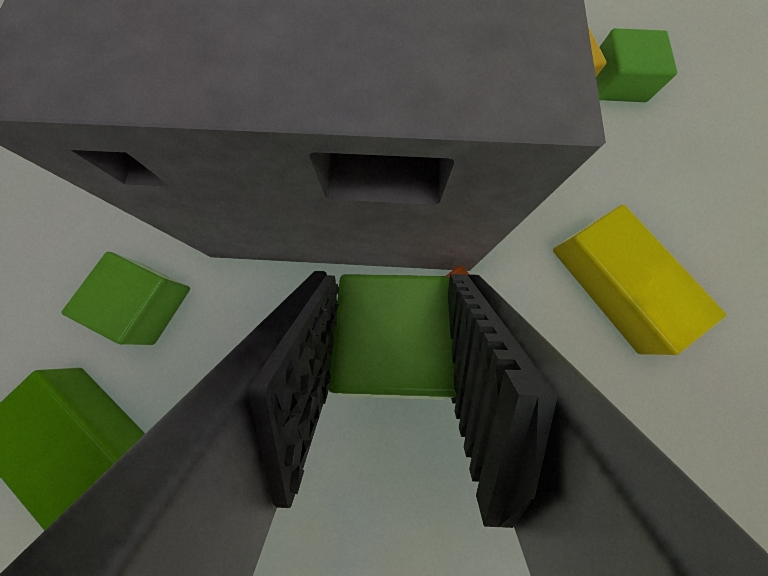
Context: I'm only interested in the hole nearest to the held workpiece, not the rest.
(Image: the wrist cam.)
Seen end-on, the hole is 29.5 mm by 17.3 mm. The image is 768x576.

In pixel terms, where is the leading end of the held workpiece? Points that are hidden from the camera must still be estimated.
(394, 286)

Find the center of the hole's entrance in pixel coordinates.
(381, 181)

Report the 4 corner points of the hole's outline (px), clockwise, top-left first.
(307, 152), (455, 158), (438, 204), (326, 199)

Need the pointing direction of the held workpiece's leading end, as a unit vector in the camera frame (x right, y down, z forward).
[0.03, -0.91, 0.42]

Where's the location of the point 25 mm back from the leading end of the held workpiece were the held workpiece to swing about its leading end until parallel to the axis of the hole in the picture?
(390, 379)

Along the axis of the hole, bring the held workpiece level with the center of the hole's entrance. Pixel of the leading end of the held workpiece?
(398, 222)

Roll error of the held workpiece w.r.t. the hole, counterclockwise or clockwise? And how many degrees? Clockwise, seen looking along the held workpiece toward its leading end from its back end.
Counterclockwise, 1.4°

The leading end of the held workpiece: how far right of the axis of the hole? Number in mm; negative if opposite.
4.8

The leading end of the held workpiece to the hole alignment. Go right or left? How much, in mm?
Left, 4.8 mm

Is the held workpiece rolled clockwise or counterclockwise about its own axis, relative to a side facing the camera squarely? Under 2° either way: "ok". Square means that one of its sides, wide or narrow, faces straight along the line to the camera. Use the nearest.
ok

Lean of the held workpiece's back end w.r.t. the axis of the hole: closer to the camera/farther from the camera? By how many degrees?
Closer, 11.6°

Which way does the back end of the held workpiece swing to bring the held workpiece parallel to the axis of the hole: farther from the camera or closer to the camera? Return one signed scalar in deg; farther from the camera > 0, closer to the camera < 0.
11.6

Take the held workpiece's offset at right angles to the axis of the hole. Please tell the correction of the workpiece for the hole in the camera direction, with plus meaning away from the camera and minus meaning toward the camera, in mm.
-19.2 mm

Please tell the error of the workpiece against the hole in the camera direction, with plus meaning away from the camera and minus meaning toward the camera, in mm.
+19.2 mm

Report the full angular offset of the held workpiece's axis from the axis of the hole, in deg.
11.6°
